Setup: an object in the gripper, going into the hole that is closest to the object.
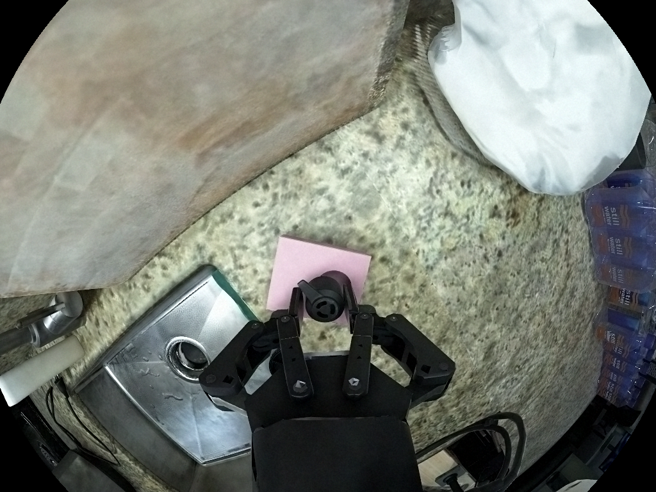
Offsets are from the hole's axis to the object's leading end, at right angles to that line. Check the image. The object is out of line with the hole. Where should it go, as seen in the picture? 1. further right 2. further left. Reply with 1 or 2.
1
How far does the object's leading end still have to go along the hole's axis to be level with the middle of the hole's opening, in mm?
Hard to tell at this size: about 0 to 21 mm. A closer look would help.
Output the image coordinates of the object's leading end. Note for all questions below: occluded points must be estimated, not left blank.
(323,292)
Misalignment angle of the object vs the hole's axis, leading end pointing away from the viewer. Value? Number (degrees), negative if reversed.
-8.4
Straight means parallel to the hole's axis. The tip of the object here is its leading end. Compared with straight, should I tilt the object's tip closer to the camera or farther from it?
Farther from the camera.
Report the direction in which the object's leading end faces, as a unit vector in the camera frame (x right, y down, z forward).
[-0.08, -0.25, 0.97]
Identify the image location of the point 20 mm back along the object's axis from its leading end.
(325,302)
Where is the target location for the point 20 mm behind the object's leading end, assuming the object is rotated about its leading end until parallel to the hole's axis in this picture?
(325,299)
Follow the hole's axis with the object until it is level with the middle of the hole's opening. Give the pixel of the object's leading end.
(323,290)
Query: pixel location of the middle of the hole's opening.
(333,287)
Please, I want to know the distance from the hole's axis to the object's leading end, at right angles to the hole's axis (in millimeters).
9.7
